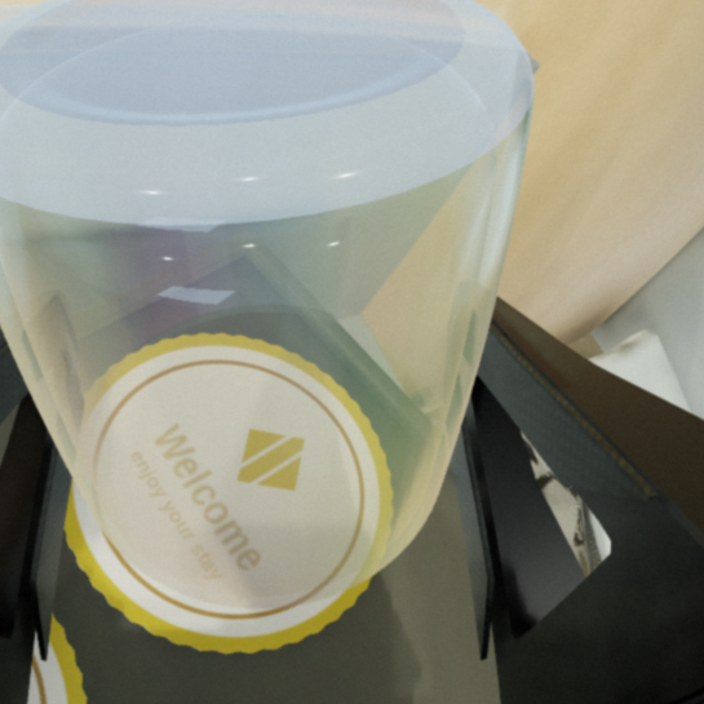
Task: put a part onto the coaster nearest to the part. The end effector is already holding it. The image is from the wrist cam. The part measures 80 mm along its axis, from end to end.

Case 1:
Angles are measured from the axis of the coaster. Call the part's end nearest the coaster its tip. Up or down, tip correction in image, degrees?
Up 11°
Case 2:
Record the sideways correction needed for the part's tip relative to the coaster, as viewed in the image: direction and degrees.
Left, 19°
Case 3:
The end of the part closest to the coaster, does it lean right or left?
It leans right.
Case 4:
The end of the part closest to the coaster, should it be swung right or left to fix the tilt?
It should be swung left.
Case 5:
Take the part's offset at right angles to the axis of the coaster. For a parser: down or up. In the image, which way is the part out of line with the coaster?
up
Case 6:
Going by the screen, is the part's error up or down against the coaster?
The error is up on the screen.
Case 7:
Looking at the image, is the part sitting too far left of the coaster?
Yes
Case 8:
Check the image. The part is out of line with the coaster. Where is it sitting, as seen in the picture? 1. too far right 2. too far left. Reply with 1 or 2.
2
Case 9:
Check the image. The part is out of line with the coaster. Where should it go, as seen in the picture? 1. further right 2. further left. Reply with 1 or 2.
1
